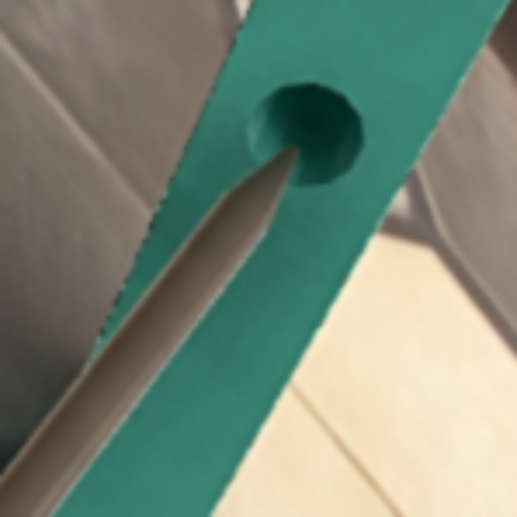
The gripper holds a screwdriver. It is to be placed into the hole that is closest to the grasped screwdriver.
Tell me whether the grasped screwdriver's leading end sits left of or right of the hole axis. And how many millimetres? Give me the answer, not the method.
0.4 mm left

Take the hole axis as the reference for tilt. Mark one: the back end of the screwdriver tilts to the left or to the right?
left

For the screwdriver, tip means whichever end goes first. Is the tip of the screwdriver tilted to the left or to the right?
The tip is tilted to the right.

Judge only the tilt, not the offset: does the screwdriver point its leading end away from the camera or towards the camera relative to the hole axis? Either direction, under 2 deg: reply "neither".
Towards

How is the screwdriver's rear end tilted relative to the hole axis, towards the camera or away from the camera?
Away

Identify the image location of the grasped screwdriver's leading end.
(293, 150)

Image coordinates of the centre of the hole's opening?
(304, 135)

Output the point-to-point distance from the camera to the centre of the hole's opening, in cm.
14.6 cm

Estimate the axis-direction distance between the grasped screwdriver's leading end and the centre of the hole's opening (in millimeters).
3.6

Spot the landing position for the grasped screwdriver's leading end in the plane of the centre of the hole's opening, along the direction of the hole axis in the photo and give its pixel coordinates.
(301, 129)
